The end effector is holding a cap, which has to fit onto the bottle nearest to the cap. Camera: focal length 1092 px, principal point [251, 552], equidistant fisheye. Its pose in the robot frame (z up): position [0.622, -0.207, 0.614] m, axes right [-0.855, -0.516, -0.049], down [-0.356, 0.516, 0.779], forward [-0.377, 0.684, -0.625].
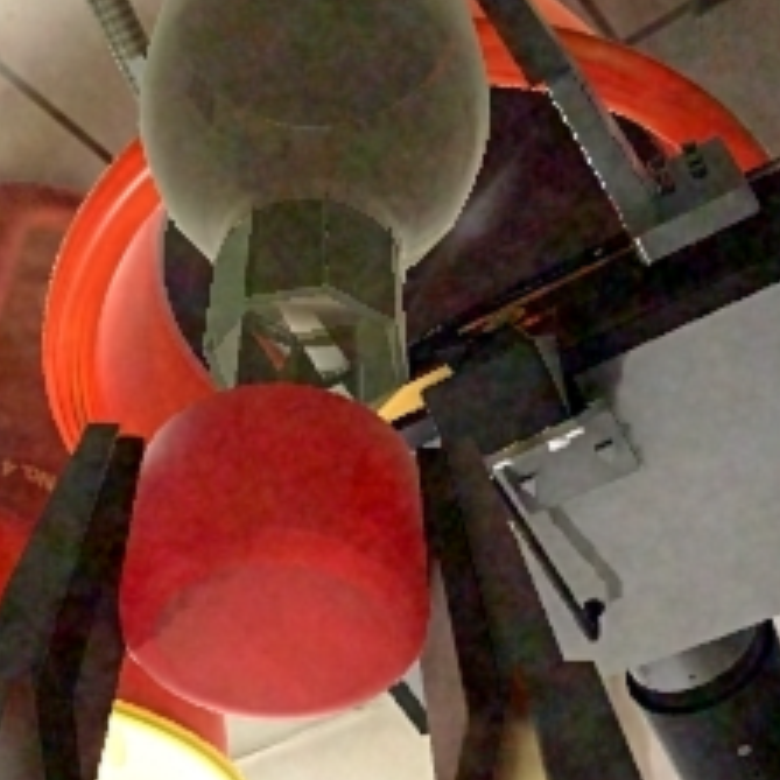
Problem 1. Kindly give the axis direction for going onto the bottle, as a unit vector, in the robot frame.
[0.00, 0.00, -1.00]
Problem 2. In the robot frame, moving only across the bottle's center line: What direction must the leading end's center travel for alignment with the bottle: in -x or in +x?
-x
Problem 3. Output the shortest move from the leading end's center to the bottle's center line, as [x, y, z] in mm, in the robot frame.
[-2.1, -1.7, 0.0]
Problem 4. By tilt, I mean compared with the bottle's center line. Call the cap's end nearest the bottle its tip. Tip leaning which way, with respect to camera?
Away from the camera.
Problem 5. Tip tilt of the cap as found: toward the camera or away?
As found, the tip is tilted 4° away from the camera.
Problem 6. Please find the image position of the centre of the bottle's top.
[306, 365]
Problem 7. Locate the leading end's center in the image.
[279, 482]
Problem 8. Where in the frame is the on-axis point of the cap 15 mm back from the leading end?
[275, 582]
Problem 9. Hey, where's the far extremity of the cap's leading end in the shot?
[277, 572]
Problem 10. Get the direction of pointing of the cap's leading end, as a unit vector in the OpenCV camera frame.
[0.05, -0.73, 0.68]
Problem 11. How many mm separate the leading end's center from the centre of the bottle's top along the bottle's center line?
19.5 mm
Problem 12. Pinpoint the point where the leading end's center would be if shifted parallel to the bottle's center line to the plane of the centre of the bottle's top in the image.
[284, 367]
